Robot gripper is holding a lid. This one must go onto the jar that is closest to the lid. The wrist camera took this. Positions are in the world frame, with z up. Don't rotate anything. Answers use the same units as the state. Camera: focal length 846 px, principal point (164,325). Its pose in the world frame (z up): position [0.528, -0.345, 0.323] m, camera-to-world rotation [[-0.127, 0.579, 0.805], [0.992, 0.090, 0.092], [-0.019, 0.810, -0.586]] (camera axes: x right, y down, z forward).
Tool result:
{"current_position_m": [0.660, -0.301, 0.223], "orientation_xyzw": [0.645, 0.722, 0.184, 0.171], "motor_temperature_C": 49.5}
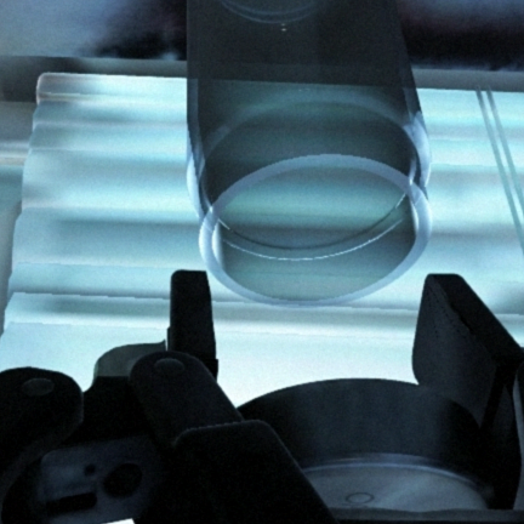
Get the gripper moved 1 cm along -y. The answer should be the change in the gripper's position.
[0.000, -0.010, 0.000]

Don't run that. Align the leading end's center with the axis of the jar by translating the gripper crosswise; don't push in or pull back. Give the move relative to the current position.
[-0.018, -0.007, 0.000]
